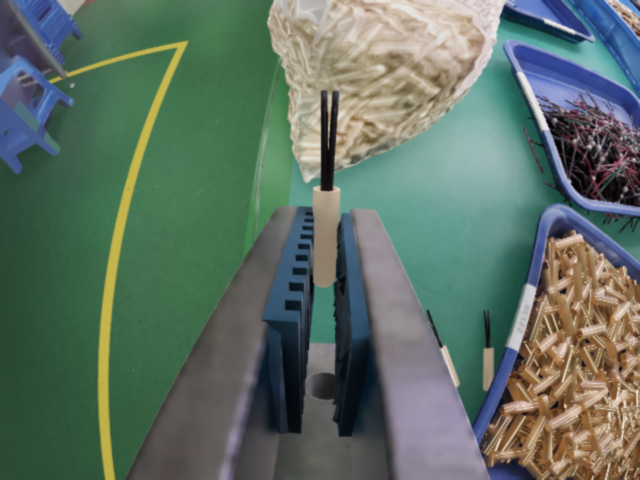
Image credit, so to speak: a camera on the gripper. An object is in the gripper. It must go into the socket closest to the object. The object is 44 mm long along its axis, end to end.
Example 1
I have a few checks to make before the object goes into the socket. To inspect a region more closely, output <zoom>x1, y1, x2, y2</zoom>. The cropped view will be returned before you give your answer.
<zoom>190, 130, 480, 420</zoom>
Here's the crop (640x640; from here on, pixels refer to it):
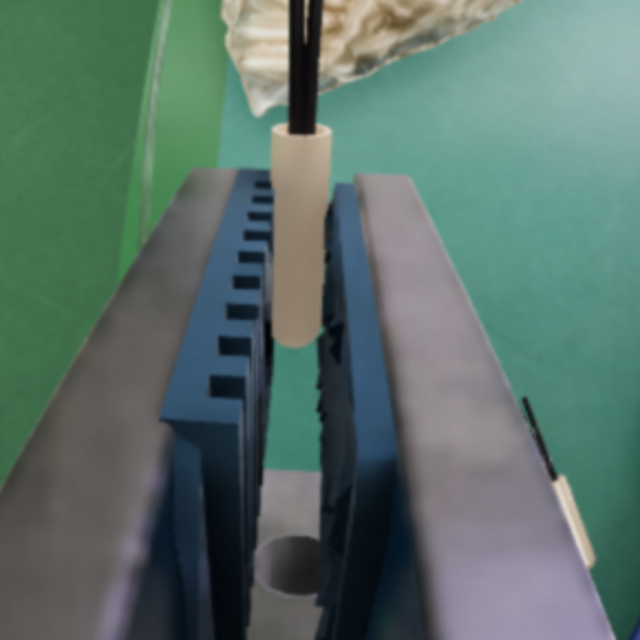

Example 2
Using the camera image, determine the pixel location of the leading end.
[293, 338]

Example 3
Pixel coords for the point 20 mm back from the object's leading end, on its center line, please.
[300, 160]

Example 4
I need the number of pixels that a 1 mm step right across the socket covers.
7.8

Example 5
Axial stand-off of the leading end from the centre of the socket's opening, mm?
31.2 mm

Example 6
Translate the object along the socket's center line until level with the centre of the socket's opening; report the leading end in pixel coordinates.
[281, 551]

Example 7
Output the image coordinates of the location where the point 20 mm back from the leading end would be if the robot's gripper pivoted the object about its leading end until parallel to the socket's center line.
[303, 155]

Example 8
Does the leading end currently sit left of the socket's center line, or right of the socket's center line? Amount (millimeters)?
2.3 mm left

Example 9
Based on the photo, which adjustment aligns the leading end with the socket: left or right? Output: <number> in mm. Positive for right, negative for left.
2.3

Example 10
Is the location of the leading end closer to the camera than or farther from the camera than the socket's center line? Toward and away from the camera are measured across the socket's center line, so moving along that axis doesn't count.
farther

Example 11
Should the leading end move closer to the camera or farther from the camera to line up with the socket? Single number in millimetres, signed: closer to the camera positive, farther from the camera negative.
2.2

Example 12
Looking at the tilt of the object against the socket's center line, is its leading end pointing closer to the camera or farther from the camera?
farther

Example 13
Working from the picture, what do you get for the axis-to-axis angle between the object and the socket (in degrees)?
6
